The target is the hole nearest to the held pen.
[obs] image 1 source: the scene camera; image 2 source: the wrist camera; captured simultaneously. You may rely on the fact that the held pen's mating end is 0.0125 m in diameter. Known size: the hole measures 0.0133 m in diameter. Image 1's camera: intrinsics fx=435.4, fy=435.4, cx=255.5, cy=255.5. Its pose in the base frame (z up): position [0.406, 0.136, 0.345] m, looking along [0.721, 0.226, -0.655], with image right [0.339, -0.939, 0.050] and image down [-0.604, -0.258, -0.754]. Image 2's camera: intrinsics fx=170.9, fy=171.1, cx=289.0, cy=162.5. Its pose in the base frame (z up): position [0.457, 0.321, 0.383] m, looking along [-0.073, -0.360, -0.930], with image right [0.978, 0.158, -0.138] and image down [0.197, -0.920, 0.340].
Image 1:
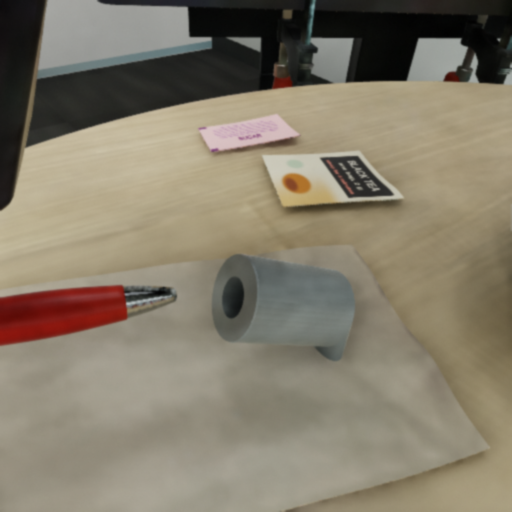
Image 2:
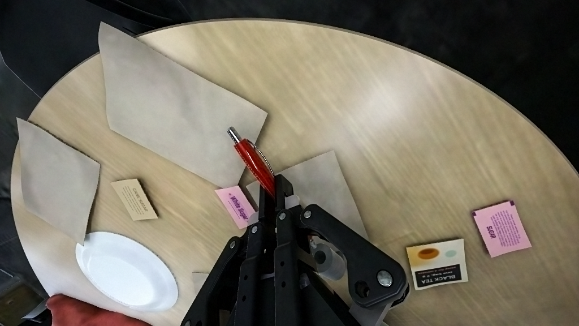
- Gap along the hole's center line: 16.8 mm
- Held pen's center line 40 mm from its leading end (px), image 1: [30, 316]
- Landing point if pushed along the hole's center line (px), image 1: [223, 299]
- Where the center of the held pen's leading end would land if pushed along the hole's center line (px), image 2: [321, 252]
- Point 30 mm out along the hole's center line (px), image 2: [306, 248]
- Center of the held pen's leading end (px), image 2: [315, 247]
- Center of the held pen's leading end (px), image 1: [175, 294]
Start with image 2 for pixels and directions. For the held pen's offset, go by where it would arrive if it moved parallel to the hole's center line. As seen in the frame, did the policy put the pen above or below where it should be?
Above
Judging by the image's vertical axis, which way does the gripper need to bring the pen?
Down
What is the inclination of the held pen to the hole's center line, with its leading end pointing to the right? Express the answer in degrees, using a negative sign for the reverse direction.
+2
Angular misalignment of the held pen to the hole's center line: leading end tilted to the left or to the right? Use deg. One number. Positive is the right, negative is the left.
+2
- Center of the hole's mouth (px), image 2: [319, 257]
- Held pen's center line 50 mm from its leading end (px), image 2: [289, 211]
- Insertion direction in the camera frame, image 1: [0.83, 0.14, 0.54]
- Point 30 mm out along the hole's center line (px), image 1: [140, 287]
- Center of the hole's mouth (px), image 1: [232, 297]
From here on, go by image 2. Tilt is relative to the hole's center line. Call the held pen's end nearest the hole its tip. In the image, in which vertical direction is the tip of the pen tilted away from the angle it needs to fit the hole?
Down
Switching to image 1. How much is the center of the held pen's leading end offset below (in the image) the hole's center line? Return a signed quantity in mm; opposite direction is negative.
+0.8
